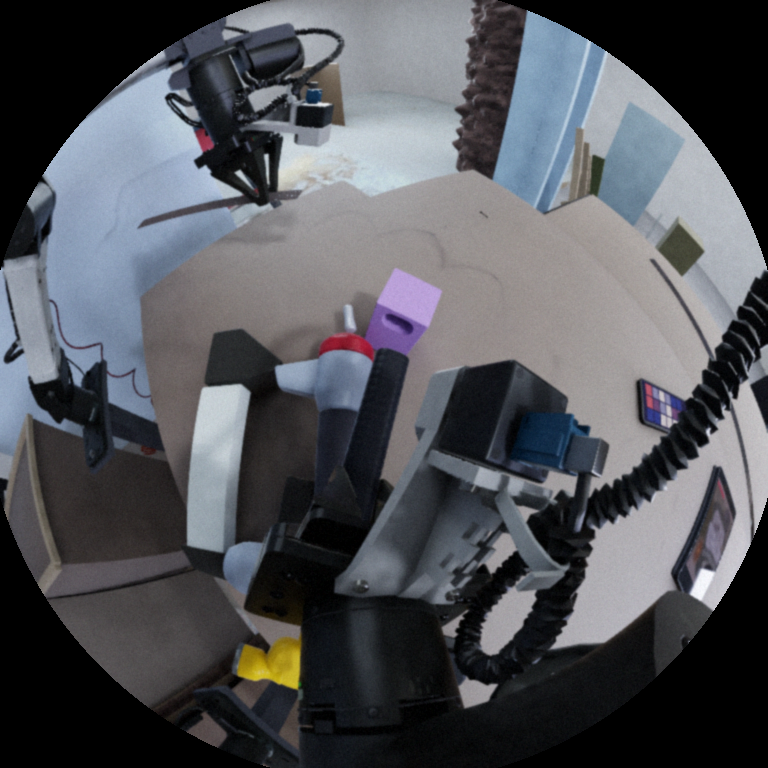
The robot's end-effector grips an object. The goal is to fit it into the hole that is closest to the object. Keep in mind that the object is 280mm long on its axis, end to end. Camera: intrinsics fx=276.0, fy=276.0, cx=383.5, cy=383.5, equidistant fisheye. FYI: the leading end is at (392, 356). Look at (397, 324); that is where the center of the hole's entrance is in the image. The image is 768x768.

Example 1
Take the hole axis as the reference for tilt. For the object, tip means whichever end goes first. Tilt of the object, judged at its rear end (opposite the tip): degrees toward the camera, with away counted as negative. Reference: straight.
10.5°

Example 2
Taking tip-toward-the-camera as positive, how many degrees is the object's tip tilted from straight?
-10.5 degrees

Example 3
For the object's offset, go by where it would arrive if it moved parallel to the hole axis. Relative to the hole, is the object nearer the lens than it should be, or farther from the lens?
Nearer

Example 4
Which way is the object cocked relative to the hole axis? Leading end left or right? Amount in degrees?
Left, 6.5°

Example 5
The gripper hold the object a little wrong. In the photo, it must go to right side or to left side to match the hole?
Left side

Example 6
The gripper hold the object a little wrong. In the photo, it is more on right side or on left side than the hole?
Right side

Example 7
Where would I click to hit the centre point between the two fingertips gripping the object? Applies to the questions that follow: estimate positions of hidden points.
(358, 478)

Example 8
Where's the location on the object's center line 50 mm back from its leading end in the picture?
(378, 408)

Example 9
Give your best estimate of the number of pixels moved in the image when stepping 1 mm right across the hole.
1.1

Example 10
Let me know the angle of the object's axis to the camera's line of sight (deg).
54.5°

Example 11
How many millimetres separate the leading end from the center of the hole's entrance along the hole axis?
37 mm

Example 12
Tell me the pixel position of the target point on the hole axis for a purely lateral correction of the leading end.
(382, 357)

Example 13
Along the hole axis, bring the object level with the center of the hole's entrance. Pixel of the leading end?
(406, 323)
